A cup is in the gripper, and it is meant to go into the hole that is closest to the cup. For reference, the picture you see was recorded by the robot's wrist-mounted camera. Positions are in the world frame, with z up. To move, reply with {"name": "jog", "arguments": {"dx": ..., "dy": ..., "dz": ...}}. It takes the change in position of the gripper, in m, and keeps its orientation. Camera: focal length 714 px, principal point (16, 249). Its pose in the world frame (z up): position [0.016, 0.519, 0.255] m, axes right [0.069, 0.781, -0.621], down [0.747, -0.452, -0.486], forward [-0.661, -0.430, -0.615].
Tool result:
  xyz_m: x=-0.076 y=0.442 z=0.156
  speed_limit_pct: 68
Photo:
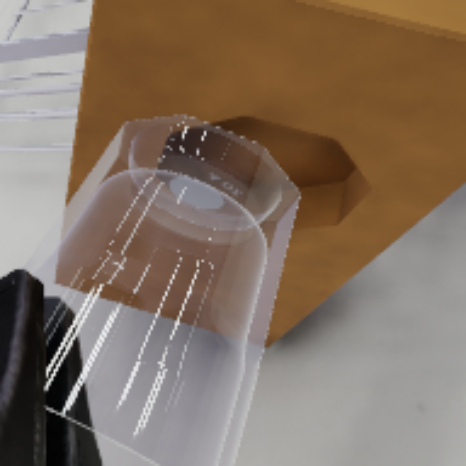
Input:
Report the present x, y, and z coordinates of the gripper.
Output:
x=-0.076 y=0.442 z=0.156
